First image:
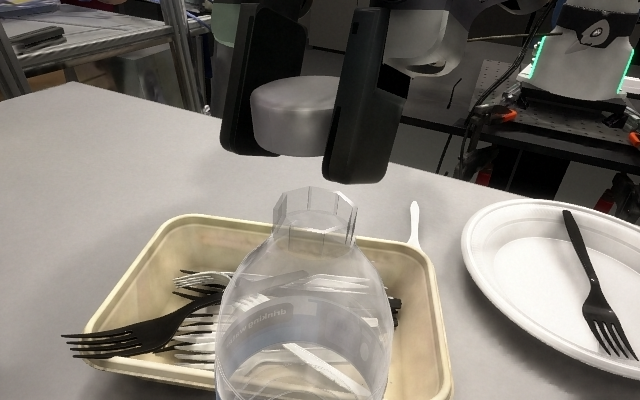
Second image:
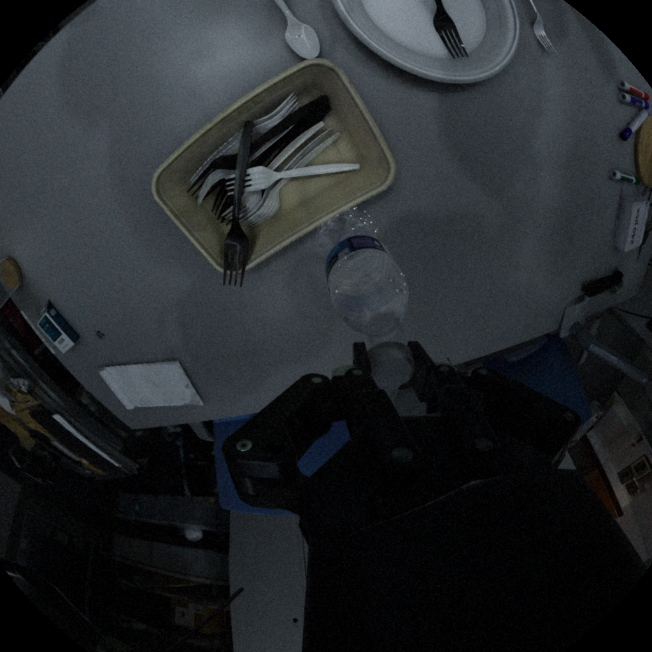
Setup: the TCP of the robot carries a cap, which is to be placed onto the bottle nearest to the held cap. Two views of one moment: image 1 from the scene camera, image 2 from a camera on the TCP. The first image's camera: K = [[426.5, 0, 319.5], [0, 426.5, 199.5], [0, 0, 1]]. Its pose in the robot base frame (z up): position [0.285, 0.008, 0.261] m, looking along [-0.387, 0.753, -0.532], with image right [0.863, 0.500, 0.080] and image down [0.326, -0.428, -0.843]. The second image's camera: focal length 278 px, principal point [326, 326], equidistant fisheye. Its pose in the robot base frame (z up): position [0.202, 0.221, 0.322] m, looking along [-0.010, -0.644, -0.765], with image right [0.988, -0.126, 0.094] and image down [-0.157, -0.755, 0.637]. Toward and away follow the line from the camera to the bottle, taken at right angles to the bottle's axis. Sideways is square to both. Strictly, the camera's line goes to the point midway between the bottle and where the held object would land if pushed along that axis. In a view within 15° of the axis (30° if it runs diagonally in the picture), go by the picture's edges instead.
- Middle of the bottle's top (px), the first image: [316, 207]
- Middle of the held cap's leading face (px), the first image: [310, 134]
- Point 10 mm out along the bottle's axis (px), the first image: [319, 177]
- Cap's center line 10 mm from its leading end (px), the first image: [309, 98]
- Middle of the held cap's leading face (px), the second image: [387, 358]
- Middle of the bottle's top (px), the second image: [386, 336]
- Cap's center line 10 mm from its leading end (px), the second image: [390, 371]
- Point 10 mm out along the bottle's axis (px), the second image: [390, 346]
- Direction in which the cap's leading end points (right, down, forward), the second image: [0.01, -0.68, 0.73]
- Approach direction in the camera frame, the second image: [-0.09, -0.64, 0.76]
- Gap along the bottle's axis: 20 mm
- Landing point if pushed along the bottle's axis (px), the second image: [379, 335]
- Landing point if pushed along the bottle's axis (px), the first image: [305, 199]

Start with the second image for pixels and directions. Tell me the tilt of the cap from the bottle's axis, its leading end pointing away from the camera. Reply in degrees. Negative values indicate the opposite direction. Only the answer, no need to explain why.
-1

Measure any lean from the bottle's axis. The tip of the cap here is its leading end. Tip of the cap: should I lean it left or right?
Left.

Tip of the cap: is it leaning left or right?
Right.

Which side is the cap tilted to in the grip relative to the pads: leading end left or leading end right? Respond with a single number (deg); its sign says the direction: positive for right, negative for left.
0

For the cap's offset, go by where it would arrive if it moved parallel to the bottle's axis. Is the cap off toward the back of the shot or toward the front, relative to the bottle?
Toward the front

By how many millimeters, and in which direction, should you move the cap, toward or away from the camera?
3 mm away from the camera

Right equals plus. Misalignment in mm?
-4 mm

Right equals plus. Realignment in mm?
4 mm

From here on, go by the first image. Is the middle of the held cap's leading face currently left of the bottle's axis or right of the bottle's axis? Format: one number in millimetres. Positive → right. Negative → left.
-3

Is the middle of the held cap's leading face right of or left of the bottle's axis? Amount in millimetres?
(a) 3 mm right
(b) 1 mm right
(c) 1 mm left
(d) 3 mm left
d
